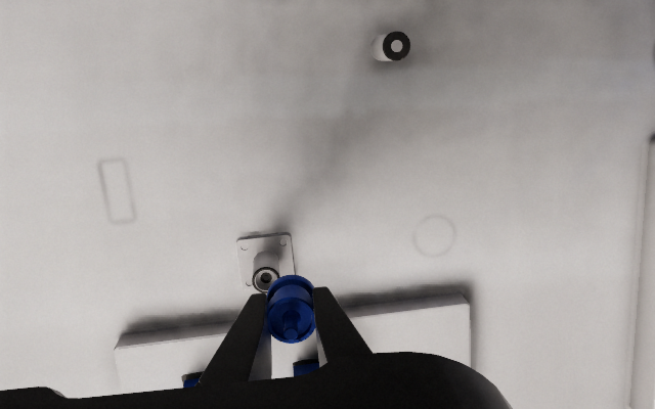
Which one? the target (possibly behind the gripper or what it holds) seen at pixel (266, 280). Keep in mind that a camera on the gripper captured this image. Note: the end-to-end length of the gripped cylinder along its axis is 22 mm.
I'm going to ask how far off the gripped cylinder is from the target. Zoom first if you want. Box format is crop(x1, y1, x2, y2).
crop(230, 220, 360, 350)
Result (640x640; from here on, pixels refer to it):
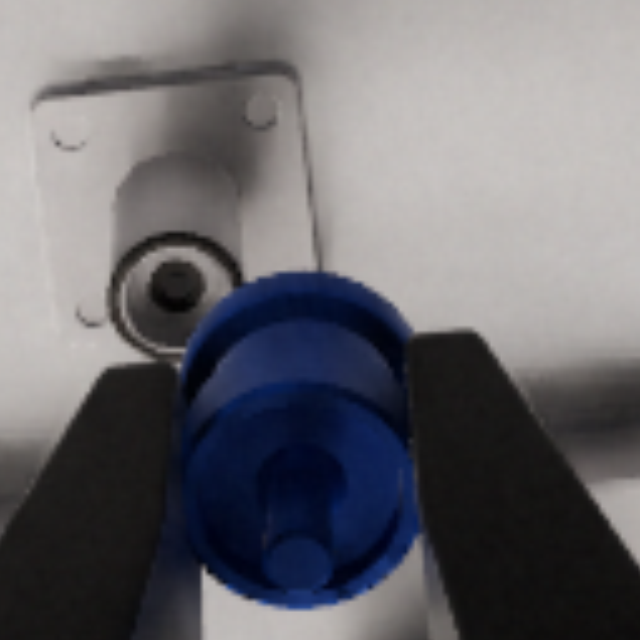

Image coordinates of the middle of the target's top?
(177, 300)

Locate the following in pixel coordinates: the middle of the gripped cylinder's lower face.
(303, 382)

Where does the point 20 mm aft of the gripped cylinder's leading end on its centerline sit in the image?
(299, 545)

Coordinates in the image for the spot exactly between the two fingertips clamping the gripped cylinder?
(278, 416)

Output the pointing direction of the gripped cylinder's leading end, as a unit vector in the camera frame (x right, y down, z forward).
[-0.05, -0.25, 0.97]

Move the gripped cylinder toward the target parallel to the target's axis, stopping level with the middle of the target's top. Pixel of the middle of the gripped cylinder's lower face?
(299, 338)

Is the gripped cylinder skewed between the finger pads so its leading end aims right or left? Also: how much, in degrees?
0 deg

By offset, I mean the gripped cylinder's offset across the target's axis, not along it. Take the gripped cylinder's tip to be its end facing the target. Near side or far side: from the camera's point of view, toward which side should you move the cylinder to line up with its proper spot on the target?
Near side

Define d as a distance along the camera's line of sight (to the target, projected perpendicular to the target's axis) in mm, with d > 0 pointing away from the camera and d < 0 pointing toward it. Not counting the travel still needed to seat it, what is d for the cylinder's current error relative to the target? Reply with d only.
3.0

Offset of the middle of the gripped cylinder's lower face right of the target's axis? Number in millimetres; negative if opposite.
7.2

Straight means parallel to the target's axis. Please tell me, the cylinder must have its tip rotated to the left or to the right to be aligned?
To the left.

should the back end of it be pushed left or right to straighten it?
right
